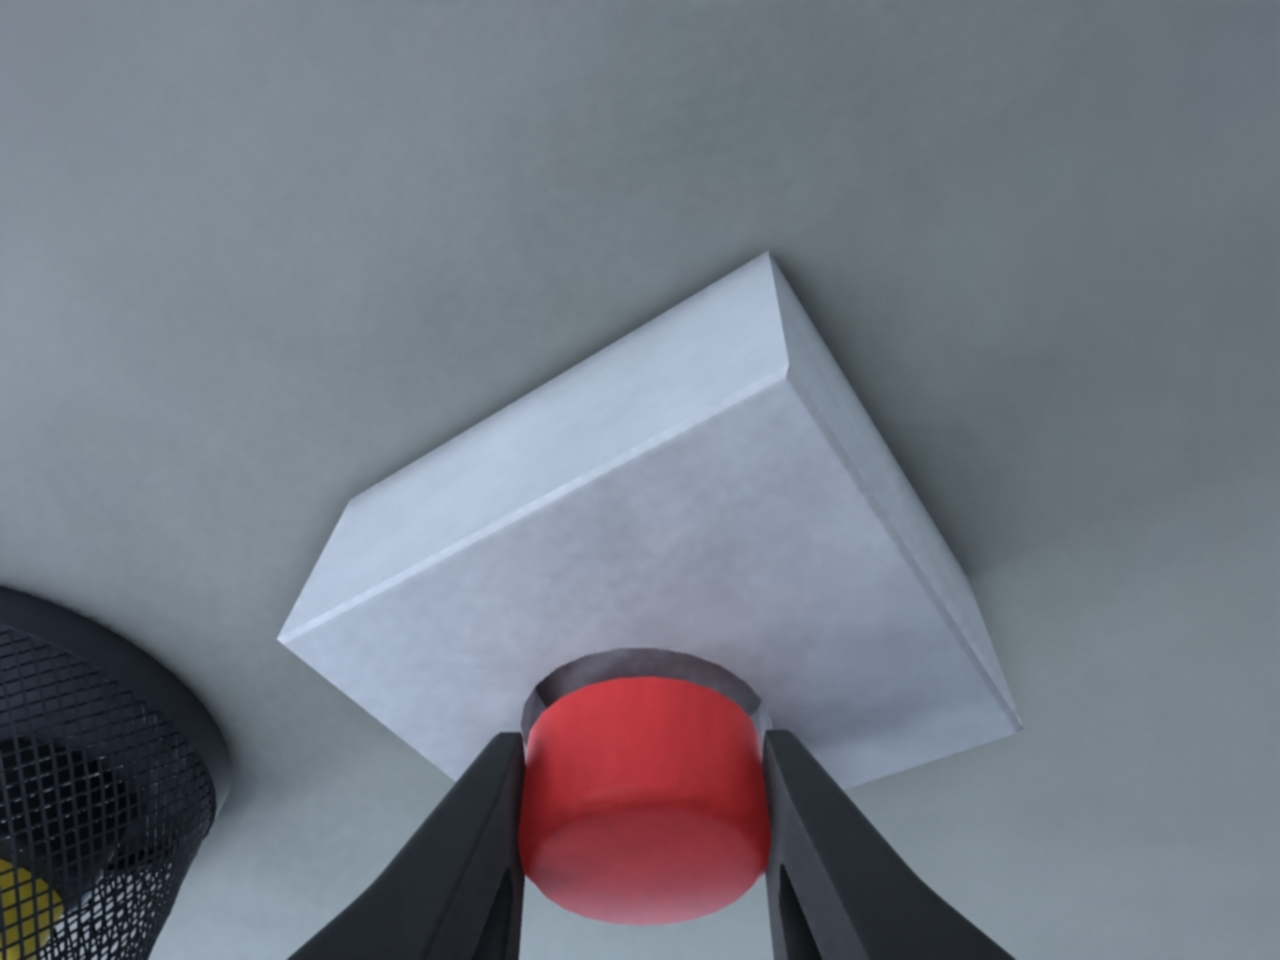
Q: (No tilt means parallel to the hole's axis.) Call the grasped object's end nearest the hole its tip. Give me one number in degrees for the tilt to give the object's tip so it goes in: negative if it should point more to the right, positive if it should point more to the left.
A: -4°
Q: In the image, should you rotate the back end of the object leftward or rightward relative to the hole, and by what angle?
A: Leftward, 4°
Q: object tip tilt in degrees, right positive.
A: -4
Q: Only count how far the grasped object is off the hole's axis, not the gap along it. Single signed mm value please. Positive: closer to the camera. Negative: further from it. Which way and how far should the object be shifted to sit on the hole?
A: -0.6
